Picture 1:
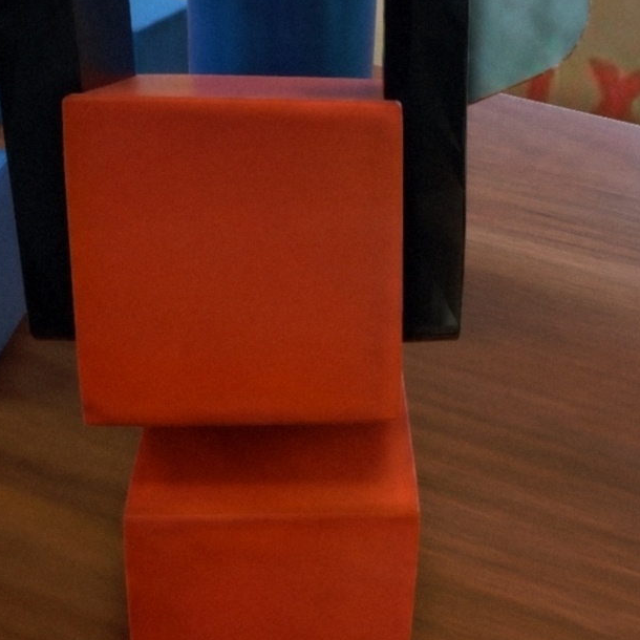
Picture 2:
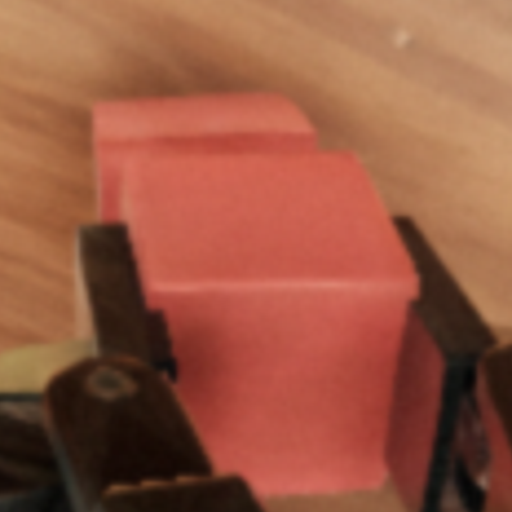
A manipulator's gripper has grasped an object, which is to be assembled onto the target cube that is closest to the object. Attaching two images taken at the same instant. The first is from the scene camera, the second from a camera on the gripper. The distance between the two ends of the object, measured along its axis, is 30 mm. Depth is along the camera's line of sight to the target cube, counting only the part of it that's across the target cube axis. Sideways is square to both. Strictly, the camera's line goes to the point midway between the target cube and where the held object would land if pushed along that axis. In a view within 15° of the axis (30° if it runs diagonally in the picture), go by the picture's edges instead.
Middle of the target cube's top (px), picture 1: (279, 423)
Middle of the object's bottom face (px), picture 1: (262, 375)
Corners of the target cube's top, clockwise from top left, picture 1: (158, 347), (402, 349), (422, 513), (119, 520)
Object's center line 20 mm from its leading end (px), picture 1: (256, 188)
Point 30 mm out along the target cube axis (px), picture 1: (283, 173)
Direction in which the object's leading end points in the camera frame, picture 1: [-0.03, 0.97, 0.24]
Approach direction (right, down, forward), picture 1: [-0.12, 0.87, 0.48]
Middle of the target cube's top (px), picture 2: (212, 245)
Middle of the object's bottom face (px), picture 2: (232, 252)
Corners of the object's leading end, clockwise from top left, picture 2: (121, 152), (355, 148), (331, 342), (114, 349)
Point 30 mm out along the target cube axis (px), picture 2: (239, 315)
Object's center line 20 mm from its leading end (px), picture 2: (260, 341)
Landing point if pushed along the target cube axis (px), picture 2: (226, 238)
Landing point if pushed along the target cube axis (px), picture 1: (261, 427)
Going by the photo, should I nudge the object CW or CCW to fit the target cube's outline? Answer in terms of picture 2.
Nudge it 4° CCW.
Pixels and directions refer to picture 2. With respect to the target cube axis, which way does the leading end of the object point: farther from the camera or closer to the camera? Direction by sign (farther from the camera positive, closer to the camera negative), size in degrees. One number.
-15
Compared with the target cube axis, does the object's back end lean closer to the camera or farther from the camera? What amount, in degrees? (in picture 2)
15° farther
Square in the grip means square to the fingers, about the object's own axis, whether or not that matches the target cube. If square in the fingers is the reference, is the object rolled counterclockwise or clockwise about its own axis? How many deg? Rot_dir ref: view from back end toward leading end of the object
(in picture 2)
0°
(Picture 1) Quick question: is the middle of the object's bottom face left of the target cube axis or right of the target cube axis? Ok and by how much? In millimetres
1.9 mm left
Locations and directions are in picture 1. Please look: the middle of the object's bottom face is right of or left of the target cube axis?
Left
